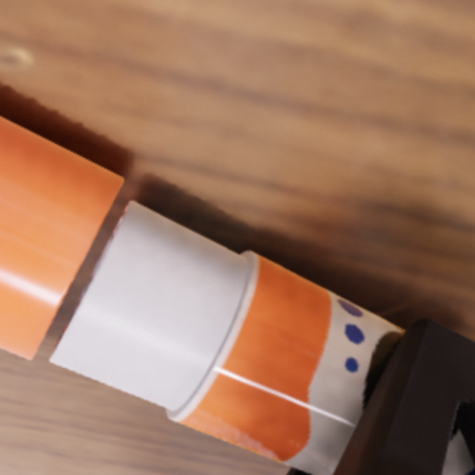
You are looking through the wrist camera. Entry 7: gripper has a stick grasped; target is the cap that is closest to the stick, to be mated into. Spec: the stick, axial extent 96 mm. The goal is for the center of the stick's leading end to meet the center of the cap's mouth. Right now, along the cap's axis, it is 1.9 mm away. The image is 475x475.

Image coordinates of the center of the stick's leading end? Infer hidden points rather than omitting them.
(90, 279)
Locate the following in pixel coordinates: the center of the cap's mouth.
(79, 268)
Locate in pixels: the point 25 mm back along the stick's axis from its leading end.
(253, 352)
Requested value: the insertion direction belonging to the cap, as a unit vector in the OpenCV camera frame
[-0.82, -0.42, -0.38]
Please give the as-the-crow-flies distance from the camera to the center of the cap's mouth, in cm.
10.0 cm
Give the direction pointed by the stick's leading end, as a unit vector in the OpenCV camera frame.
[-0.82, -0.42, -0.38]
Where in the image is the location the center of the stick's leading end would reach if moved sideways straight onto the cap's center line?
(92, 274)
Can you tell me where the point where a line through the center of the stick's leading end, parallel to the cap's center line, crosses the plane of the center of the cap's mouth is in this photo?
(76, 272)
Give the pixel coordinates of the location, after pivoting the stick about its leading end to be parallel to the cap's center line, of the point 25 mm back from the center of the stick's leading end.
(253, 352)
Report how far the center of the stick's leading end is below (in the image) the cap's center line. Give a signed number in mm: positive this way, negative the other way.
+0.7
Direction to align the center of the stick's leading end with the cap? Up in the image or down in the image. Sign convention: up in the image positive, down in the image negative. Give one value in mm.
+0.7
